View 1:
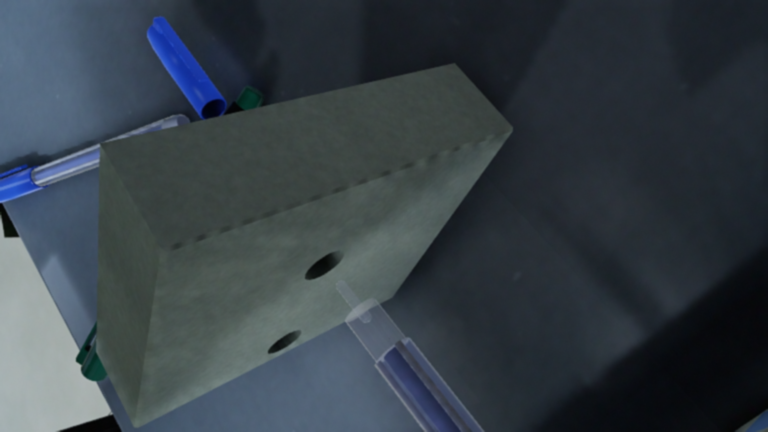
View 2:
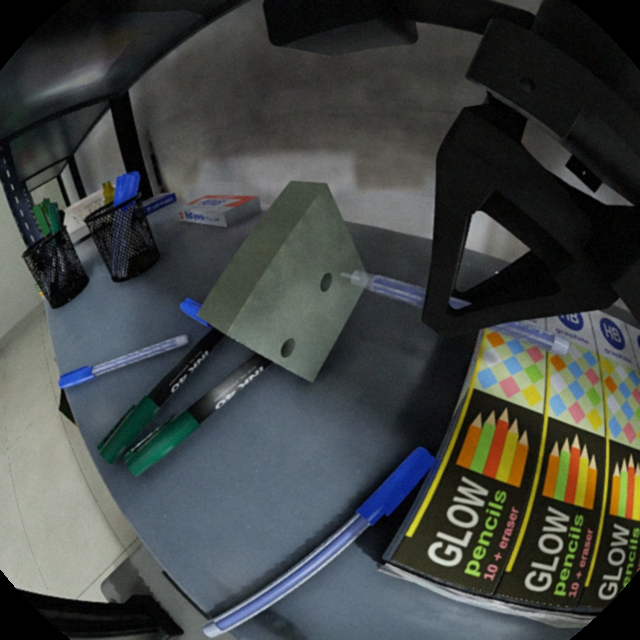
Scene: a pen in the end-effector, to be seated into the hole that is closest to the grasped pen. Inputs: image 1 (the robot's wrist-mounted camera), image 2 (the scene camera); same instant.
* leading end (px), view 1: (338, 281)
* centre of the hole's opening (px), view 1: (325, 265)
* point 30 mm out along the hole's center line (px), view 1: (403, 378)
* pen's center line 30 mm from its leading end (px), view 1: (429, 398)
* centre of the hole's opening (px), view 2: (326, 282)
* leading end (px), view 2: (340, 273)
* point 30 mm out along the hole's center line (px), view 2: (378, 300)
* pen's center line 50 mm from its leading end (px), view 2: (438, 302)
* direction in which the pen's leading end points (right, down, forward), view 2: [-0.83, -0.31, 0.46]
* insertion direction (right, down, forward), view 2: [-0.80, -0.34, 0.50]
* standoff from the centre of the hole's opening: 6.9 mm
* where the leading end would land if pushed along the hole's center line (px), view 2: (329, 270)
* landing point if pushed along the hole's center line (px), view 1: (320, 256)
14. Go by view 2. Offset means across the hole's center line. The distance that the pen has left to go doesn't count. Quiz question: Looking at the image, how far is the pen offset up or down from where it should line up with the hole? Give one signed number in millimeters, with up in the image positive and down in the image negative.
+6.4 mm
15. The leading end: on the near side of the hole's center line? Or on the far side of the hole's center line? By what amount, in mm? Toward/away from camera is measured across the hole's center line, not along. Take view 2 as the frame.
near side, 0.6 mm
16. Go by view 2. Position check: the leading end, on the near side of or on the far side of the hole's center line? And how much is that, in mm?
near side, 0.6 mm
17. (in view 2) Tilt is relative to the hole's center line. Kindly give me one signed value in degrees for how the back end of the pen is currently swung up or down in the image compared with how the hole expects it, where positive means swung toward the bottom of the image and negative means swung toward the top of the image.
-2°
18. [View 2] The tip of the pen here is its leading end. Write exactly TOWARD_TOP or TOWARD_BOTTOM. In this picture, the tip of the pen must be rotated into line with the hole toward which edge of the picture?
TOWARD_TOP
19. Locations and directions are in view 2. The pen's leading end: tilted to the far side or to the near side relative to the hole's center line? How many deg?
near side, 3°
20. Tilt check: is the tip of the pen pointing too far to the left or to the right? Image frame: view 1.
left
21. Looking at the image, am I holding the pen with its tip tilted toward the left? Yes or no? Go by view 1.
Yes
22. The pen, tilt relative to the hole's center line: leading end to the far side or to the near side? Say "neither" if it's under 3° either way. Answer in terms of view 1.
neither
